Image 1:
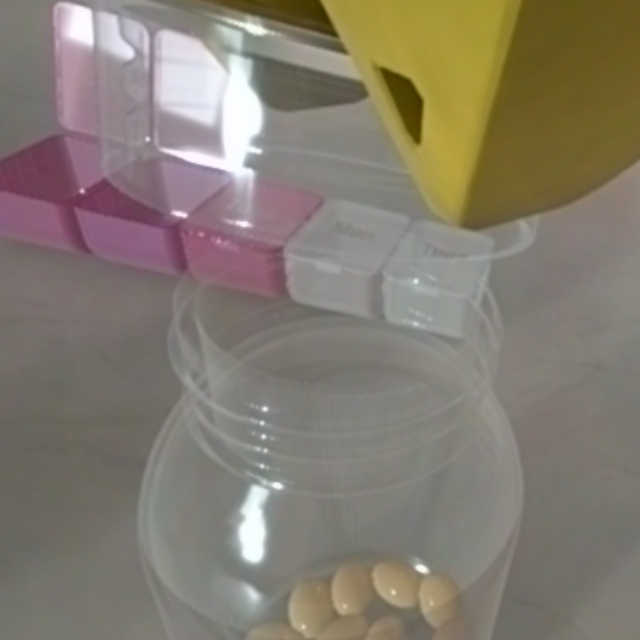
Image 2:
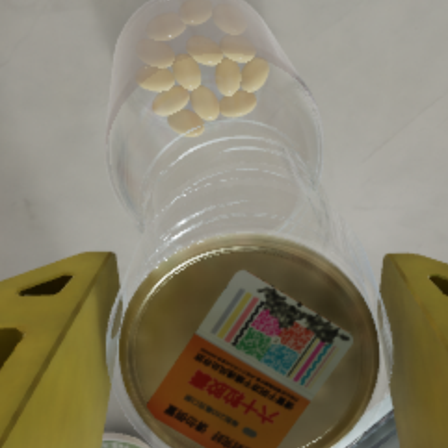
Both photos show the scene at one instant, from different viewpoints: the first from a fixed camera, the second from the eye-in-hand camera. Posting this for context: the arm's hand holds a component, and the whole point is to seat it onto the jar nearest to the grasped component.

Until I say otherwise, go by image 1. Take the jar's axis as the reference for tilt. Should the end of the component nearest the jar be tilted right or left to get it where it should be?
right

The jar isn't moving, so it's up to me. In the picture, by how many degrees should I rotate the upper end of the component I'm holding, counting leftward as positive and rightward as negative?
5°

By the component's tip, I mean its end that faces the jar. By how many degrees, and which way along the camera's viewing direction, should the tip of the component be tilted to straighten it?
14° away from the camera

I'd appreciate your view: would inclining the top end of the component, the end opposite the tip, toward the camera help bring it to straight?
Yes

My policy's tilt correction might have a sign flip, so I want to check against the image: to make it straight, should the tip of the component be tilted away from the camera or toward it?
The tip should be tilted away from the camera.
